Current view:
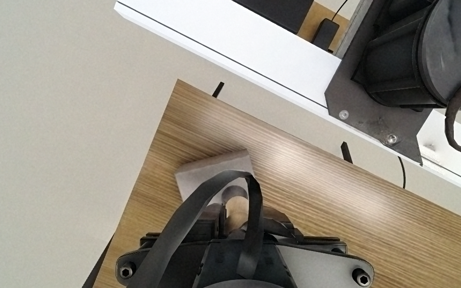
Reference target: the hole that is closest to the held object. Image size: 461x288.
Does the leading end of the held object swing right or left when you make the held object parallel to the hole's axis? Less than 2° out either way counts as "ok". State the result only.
ok
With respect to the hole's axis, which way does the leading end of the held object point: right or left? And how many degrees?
1° right
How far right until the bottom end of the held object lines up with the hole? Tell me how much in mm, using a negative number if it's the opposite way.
-2
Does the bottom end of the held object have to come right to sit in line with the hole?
no
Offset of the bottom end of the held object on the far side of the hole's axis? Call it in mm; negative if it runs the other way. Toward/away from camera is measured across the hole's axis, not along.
4
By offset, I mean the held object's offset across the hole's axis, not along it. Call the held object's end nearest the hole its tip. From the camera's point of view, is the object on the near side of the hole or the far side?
The far side.
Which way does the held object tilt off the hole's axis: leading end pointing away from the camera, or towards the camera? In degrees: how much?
16° away
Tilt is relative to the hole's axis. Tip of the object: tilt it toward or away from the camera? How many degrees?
Toward, 16°
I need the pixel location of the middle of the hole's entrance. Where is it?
(234, 198)
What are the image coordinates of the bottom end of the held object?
(238, 209)
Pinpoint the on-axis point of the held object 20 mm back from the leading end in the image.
(238, 215)
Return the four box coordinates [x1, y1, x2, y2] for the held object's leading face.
[224, 196, 252, 223]
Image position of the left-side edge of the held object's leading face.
(224, 211)
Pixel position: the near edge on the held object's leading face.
(237, 196)
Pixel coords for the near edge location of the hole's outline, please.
(233, 185)
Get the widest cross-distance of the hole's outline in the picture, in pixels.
27
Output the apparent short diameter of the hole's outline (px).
25
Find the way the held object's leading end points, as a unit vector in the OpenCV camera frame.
[0.03, 0.10, 0.99]
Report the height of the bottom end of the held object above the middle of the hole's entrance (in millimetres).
17
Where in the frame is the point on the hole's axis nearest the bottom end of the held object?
(235, 206)
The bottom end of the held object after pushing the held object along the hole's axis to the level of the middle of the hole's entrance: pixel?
(237, 201)
